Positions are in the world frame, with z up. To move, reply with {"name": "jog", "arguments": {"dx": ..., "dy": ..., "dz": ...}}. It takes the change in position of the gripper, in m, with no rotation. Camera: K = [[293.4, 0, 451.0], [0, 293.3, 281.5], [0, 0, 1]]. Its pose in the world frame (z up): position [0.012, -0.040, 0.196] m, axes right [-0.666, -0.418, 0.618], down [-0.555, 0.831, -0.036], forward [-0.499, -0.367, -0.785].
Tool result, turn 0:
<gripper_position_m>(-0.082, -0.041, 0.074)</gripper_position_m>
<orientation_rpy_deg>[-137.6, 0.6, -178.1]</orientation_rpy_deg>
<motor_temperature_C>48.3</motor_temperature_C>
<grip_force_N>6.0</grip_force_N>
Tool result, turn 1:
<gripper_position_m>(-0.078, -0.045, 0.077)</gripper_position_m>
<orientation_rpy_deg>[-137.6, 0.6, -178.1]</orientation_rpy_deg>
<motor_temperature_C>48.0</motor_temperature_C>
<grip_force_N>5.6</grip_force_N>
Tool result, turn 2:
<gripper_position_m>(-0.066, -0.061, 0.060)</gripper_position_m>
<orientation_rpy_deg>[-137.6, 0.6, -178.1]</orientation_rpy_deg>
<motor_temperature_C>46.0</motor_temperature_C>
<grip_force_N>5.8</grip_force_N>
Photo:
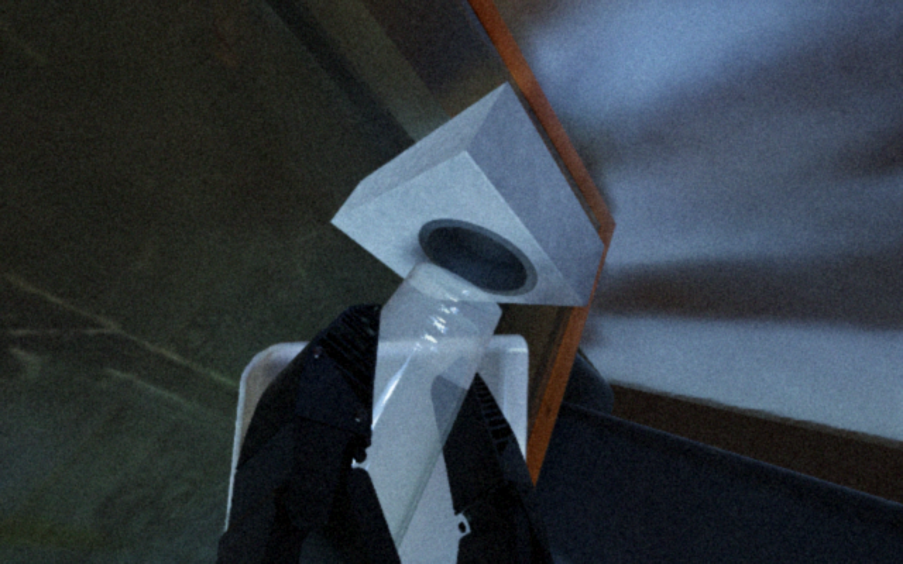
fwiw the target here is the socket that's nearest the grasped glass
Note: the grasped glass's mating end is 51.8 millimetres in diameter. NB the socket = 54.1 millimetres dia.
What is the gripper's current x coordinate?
-0.066 m

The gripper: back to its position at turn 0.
{"name": "jog", "arguments": {"dx": -0.016, "dy": 0.020, "dz": 0.014}}

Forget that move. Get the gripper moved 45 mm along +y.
{"name": "jog", "arguments": {"dx": 0.000, "dy": 0.045, "dz": 0.000}}
